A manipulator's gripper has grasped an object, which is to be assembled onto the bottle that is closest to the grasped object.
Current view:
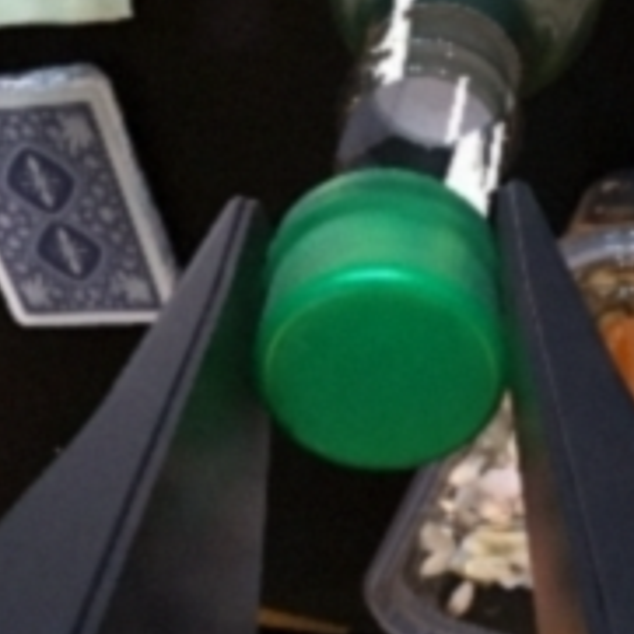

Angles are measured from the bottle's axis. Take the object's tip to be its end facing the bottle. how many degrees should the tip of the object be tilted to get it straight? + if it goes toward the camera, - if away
+7°
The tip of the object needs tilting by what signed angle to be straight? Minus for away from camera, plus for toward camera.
+7°
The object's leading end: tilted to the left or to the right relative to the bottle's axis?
left
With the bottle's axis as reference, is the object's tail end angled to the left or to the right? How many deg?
right, 6 degrees
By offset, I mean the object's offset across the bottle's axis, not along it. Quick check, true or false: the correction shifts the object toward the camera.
False
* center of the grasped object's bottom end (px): x=384, y=270
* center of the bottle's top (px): x=409, y=199
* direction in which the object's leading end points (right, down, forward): [0.07, -0.56, 0.83]
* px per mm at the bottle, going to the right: 8.0
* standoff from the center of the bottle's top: 17.8 mm
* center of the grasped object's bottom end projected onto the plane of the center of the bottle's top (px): x=407, y=183
